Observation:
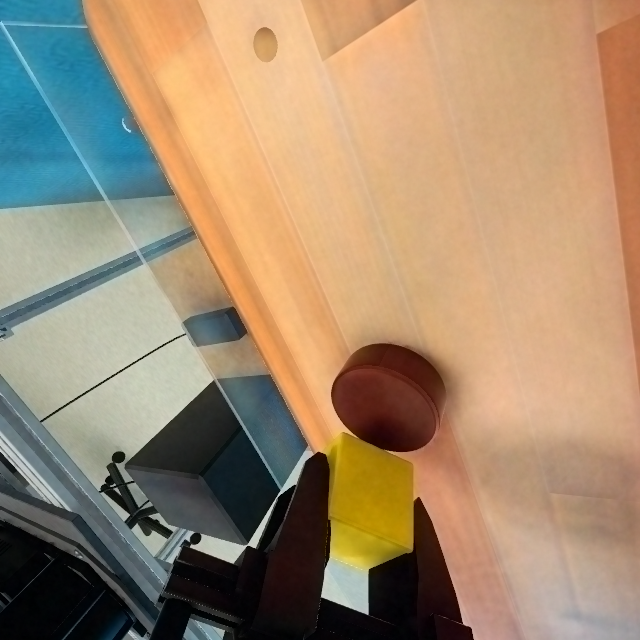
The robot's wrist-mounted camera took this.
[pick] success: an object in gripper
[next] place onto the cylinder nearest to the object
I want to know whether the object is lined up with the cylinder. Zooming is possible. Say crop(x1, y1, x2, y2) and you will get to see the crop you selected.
crop(270, 310, 530, 570)
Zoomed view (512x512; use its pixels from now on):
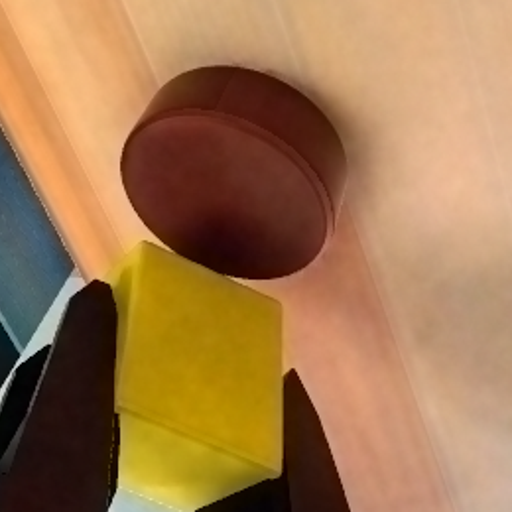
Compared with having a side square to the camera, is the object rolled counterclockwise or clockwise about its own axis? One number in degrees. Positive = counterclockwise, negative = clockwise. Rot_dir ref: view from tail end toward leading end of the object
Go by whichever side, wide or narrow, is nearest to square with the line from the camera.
-26
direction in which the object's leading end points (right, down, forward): [0.19, -0.63, 0.76]
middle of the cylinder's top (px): [218, 202]
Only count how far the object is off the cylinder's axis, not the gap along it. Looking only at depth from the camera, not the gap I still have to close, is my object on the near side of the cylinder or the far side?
It's on the far side.
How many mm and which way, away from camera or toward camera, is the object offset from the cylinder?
17.0 mm away from the camera.
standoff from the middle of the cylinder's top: 1.18 cm
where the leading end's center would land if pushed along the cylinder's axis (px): [196, 255]
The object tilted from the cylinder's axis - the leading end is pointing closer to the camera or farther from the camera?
closer
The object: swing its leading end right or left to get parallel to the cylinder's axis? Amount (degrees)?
right, 15°
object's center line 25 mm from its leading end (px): [158, 439]
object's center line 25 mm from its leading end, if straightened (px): [122, 419]
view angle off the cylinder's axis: 48°
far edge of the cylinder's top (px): [189, 265]
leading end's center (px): [175, 300]
